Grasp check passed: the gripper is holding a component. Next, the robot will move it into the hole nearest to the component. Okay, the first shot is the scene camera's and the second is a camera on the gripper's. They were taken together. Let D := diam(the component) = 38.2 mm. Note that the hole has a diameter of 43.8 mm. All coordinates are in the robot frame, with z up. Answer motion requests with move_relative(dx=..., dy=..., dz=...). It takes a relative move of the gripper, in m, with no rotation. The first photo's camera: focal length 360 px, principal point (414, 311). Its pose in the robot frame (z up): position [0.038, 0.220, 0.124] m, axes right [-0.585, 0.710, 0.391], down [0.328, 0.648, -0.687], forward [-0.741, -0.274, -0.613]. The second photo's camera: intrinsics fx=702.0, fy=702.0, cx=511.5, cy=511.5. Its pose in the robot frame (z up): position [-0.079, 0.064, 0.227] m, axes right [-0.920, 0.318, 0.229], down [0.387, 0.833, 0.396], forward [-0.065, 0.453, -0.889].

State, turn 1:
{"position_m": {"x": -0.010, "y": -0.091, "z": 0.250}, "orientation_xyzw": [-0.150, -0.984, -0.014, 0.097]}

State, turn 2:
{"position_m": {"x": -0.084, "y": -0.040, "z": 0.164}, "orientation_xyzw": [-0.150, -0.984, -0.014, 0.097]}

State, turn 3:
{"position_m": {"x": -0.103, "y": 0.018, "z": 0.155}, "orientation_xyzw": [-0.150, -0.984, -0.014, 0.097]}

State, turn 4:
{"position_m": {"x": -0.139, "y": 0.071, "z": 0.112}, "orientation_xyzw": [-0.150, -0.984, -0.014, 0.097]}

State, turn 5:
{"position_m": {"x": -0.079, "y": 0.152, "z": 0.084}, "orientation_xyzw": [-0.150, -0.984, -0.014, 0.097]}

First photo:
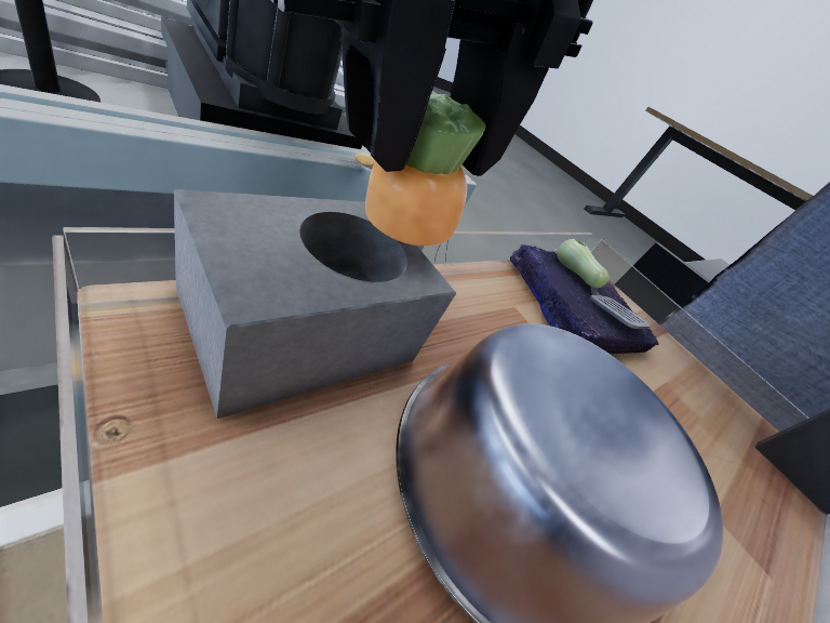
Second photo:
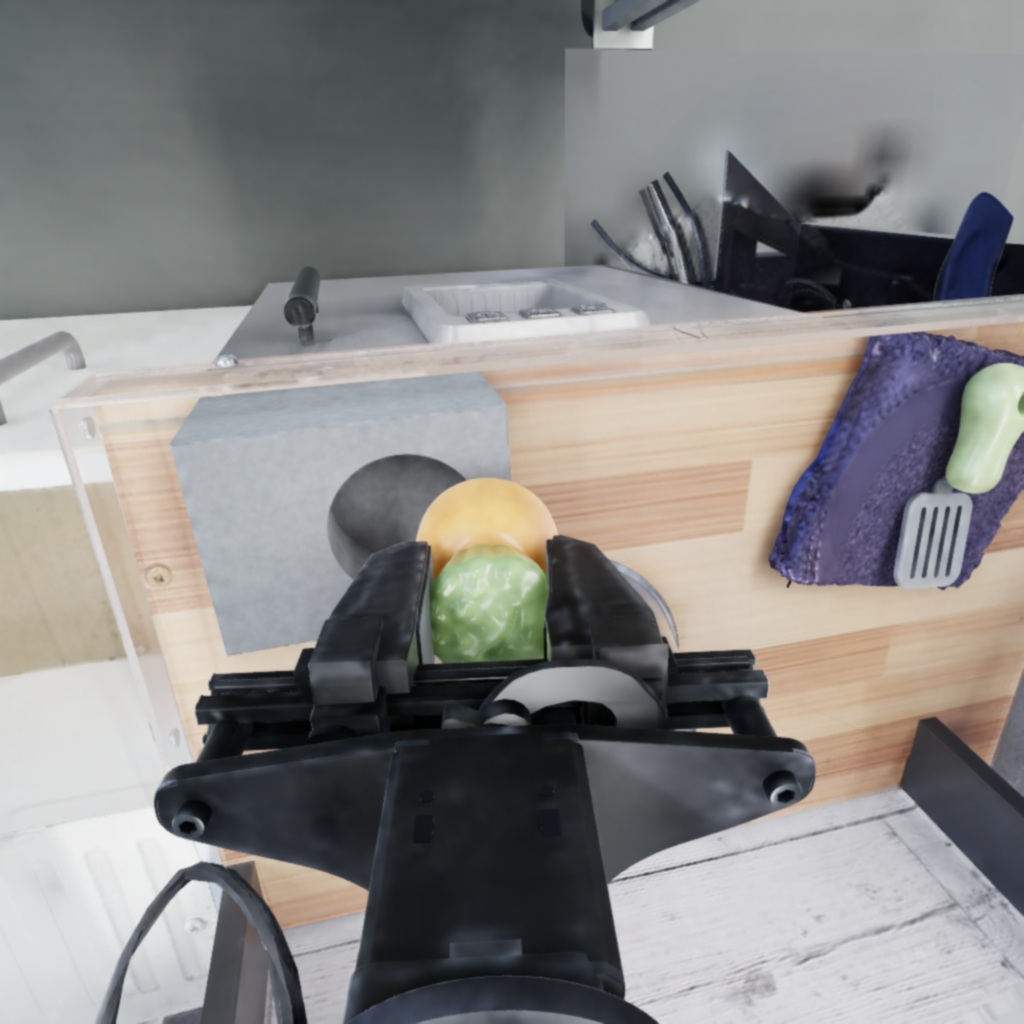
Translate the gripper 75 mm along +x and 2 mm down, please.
move_relative(dx=0.075, dy=0.000, dz=-0.002)

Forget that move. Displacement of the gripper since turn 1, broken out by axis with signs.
{"x": -0.069, "y": 0.243, "z": -0.166}

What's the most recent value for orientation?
[-0.150, -0.984, -0.014, 0.097]
